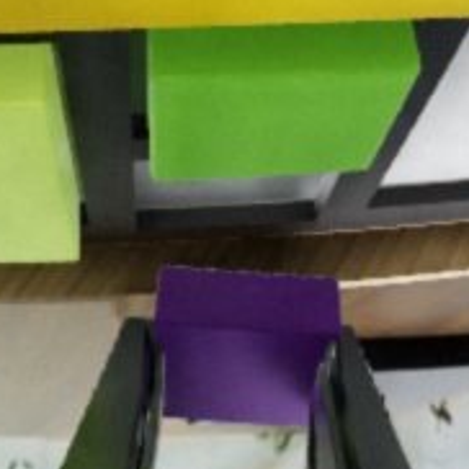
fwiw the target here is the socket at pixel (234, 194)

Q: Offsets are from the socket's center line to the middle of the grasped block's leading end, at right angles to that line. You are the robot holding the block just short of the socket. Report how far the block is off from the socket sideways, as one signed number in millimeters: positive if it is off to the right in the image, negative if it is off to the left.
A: -1 mm

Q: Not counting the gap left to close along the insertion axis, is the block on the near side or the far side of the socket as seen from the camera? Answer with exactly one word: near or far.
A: far

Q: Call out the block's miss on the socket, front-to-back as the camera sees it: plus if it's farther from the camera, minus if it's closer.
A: +18 mm

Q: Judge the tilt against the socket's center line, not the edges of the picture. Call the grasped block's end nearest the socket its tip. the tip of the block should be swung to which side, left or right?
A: left

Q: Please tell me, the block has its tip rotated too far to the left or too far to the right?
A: Too far to the right.

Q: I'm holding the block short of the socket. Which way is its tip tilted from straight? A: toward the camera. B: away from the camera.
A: B

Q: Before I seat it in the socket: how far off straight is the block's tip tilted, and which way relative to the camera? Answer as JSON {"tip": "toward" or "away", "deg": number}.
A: {"tip": "away", "deg": 25}
